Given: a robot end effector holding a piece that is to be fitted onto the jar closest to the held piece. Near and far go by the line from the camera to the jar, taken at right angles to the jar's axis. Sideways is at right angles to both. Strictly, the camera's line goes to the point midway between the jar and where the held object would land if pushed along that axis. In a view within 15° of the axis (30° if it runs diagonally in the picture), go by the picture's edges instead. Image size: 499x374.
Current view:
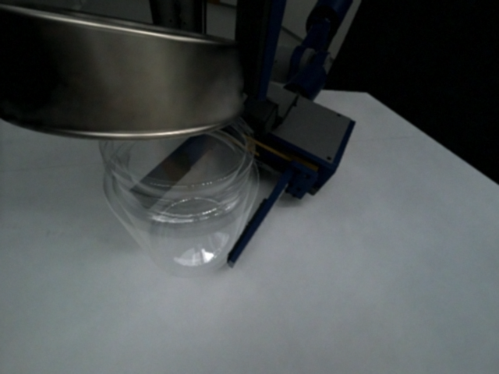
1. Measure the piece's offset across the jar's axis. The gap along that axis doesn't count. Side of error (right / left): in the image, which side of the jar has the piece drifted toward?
Left
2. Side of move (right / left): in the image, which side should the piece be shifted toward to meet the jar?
Right
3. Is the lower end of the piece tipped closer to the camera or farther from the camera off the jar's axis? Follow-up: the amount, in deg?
Closer, 11.1°
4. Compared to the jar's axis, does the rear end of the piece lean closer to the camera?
No
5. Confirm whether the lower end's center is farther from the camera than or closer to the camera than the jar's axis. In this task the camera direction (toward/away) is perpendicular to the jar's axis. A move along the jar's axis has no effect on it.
Farther
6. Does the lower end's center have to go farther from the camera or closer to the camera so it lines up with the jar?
Closer
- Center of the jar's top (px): x=186, y=131
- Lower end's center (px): x=146, y=96
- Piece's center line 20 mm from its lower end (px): x=130, y=24
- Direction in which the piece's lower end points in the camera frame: [-0.14, 0.75, 0.64]
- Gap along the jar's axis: 10.2 mm
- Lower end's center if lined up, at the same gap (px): x=184, y=108
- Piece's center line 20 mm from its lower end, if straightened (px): x=129, y=26
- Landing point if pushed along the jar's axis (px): x=152, y=120
